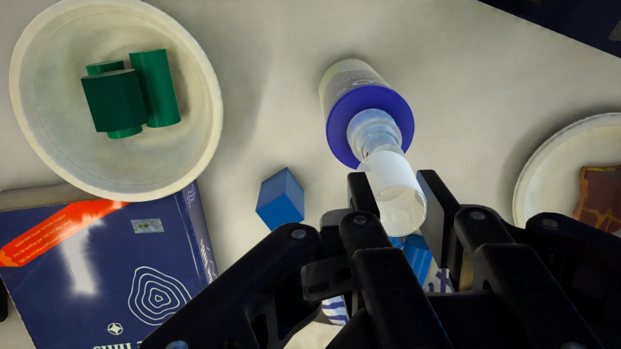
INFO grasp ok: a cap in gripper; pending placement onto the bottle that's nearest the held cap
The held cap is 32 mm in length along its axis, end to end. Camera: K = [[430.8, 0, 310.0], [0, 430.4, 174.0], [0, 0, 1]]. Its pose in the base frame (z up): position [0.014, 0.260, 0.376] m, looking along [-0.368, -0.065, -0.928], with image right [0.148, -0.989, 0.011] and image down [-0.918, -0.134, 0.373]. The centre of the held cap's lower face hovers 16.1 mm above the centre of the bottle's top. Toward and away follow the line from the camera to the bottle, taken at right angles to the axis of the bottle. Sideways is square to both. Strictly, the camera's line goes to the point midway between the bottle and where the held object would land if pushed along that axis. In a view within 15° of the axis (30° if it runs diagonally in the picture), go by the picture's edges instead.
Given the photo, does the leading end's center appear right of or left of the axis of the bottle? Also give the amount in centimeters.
left, 0.45 cm

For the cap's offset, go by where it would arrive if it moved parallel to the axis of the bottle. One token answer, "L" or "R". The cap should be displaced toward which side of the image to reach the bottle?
R

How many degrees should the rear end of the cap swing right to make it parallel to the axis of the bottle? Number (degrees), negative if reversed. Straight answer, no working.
0

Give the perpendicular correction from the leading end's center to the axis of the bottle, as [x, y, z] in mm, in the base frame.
[2.1, -4.0, 0.0]

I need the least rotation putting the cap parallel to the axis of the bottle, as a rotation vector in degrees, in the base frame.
[-1, 1, 0]

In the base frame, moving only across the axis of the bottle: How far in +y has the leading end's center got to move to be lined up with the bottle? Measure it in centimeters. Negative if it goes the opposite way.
-0.40

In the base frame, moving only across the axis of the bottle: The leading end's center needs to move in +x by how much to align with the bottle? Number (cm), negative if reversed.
0.21

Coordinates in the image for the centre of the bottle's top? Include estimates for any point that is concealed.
(386, 161)

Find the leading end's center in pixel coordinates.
(383, 177)

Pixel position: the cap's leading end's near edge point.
(371, 153)

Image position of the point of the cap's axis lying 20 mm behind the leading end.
(392, 198)

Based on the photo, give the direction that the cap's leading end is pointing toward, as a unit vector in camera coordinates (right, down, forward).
[-0.02, -0.39, 0.92]

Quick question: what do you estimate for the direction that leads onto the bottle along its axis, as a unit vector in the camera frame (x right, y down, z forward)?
[-0.01, -0.37, 0.93]

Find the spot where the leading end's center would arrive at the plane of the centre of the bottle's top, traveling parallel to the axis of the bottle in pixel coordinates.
(377, 164)
